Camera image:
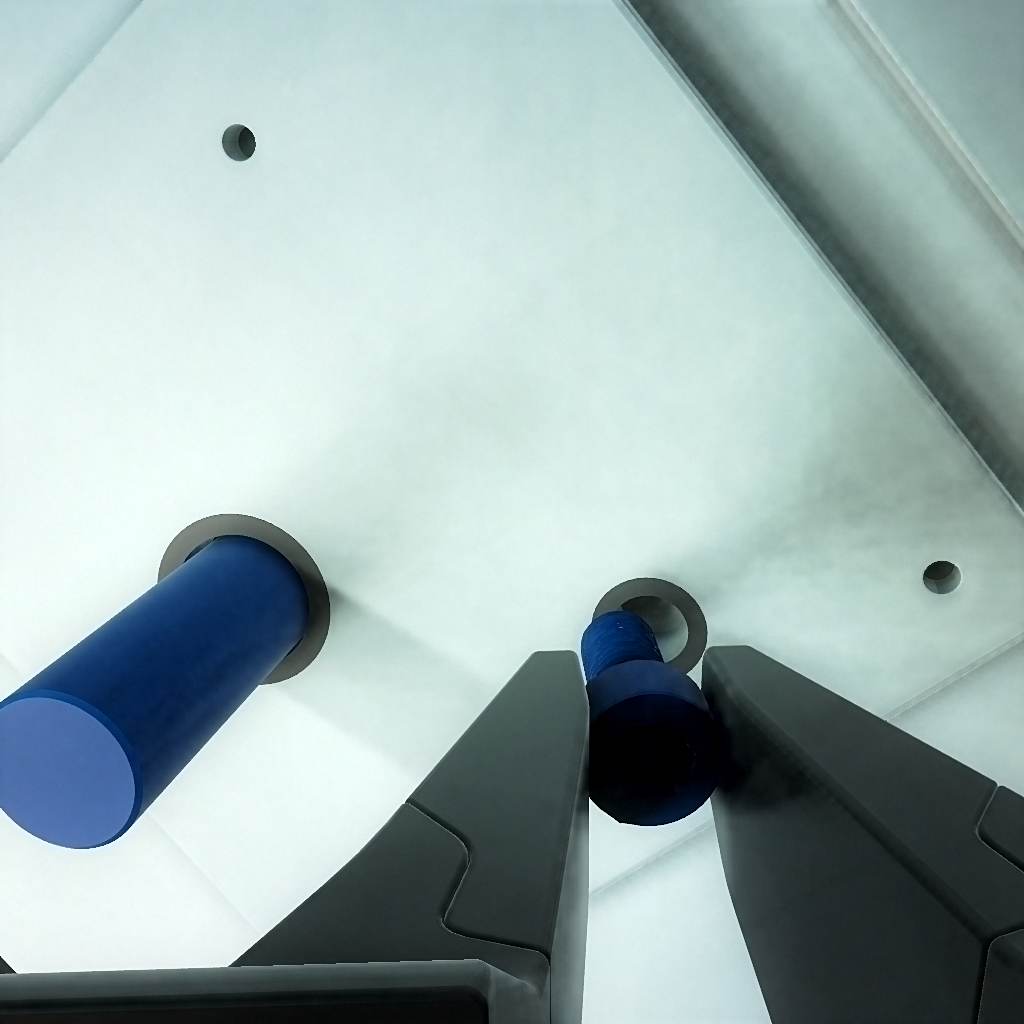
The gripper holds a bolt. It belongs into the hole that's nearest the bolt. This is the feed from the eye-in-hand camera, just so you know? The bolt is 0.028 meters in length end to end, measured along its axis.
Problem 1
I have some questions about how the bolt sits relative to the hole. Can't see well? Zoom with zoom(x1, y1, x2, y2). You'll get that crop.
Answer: zoom(430, 480, 750, 800)
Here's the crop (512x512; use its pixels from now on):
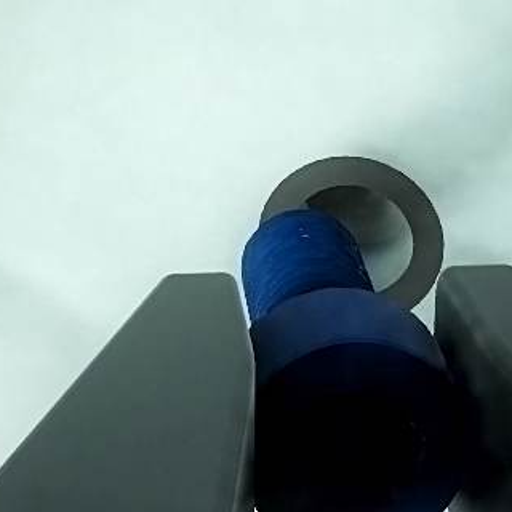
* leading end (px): (299, 262)
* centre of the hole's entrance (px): (350, 243)
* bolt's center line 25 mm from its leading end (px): (346, 423)
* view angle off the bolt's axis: 22°
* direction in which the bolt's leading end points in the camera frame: [-0.02, -0.25, 0.97]
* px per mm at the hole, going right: 14.3
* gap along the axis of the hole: 5.6 mm
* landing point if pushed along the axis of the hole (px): (308, 229)

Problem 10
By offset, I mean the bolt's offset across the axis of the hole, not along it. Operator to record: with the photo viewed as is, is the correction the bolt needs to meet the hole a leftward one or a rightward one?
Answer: Rightward

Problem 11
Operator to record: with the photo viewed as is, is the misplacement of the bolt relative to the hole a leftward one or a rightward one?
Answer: Leftward

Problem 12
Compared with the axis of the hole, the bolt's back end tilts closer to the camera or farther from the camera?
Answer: closer

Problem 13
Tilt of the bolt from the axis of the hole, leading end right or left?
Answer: left

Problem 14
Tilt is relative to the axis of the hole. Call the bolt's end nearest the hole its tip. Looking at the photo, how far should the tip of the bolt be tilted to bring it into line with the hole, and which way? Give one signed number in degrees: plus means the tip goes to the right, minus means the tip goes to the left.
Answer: 12°
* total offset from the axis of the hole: 3.1 mm
